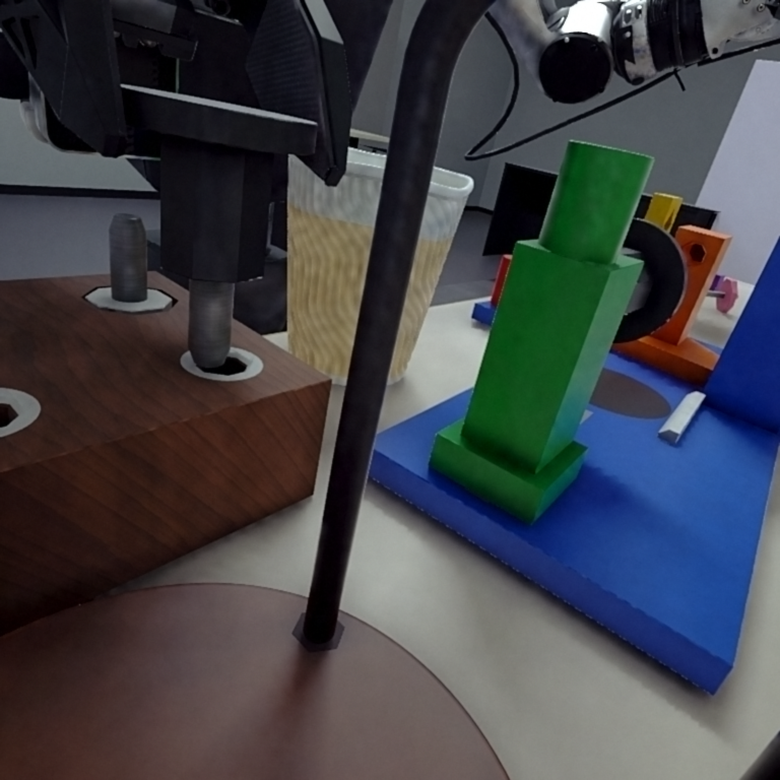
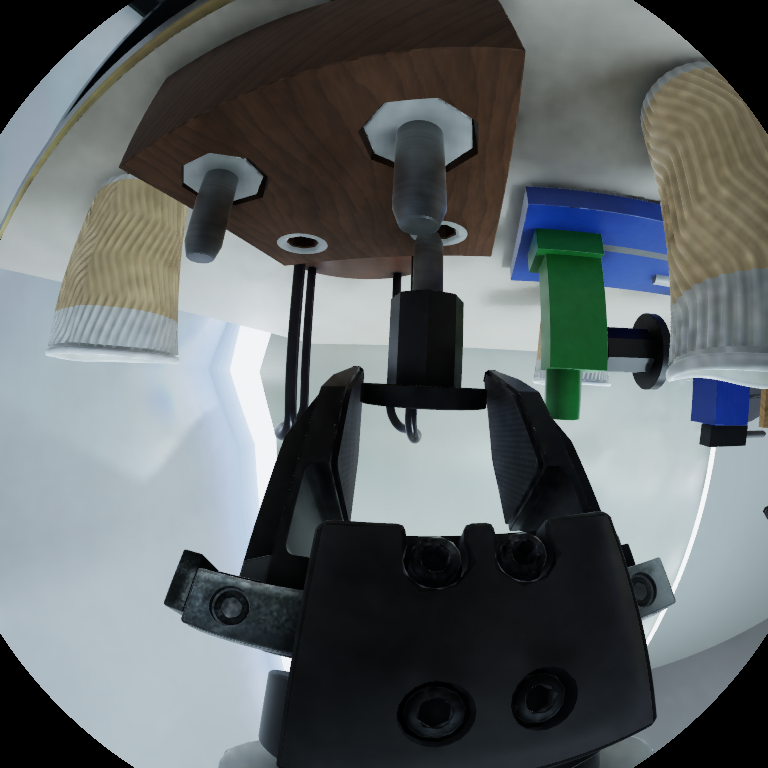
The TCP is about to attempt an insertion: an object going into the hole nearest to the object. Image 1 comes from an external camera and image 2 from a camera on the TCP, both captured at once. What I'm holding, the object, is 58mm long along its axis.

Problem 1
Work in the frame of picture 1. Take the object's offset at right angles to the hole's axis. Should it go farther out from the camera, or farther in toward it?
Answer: Farther out from the camera, 1.2 mm.

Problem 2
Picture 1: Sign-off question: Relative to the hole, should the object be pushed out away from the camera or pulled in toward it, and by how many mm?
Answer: Out away from the camera, 1.2 mm

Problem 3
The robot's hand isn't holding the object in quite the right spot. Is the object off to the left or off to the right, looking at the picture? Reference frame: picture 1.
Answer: It's off to the left.

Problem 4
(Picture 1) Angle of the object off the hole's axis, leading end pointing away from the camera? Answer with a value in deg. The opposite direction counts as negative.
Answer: 0

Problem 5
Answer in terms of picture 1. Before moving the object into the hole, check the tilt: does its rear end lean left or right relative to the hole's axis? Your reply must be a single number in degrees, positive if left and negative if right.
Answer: 0
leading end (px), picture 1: (208, 361)
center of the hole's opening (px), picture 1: (222, 362)
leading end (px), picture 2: (428, 234)
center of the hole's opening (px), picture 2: (438, 234)
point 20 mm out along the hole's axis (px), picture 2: (438, 287)
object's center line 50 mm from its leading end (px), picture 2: (424, 379)
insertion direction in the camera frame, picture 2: [0.05, -1.00, -0.01]
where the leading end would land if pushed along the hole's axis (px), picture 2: (428, 233)
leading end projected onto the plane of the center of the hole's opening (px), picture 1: (208, 363)
